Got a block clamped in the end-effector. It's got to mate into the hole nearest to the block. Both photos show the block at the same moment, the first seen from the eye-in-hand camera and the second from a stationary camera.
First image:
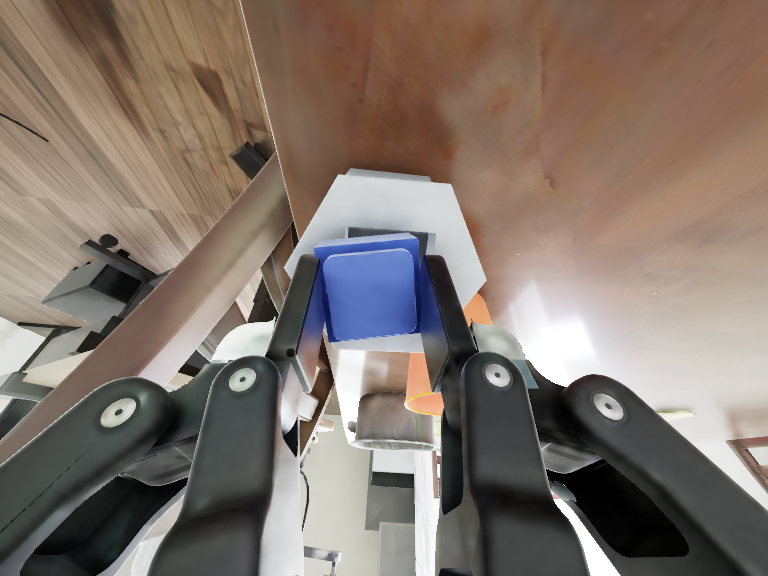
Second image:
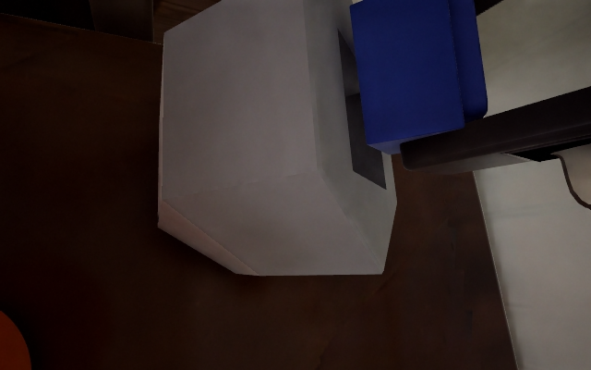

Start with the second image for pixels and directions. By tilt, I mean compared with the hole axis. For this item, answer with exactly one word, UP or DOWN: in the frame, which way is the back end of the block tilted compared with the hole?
DOWN
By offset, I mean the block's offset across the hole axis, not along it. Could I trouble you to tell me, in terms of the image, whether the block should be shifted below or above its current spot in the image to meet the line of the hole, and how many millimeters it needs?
Below, 6.6 mm
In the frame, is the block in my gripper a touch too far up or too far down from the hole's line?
up
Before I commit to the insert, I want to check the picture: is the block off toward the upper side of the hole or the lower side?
It's off toward the upper side in the picture.
